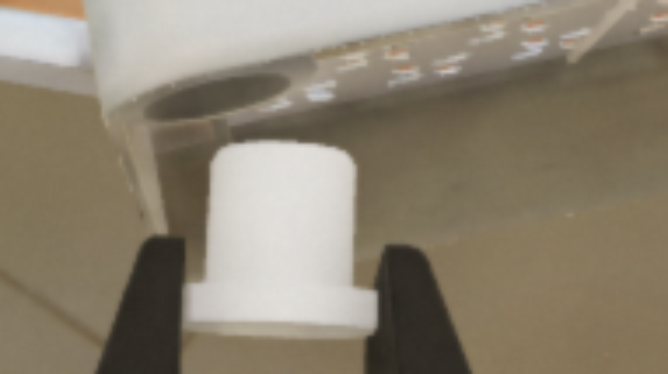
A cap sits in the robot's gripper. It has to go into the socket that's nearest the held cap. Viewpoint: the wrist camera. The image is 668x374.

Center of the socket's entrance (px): (217, 97)
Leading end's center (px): (283, 154)
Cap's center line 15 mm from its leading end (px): (277, 320)
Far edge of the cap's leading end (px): (285, 167)
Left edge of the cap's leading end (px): (212, 152)
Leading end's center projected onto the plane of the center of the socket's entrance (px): (268, 85)
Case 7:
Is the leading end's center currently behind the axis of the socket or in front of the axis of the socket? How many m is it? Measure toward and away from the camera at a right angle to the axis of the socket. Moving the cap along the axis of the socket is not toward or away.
0.0000 m
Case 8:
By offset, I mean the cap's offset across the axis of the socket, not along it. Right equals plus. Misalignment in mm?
4.7 mm
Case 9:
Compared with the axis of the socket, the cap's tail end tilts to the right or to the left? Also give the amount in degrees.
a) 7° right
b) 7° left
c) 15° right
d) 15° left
d
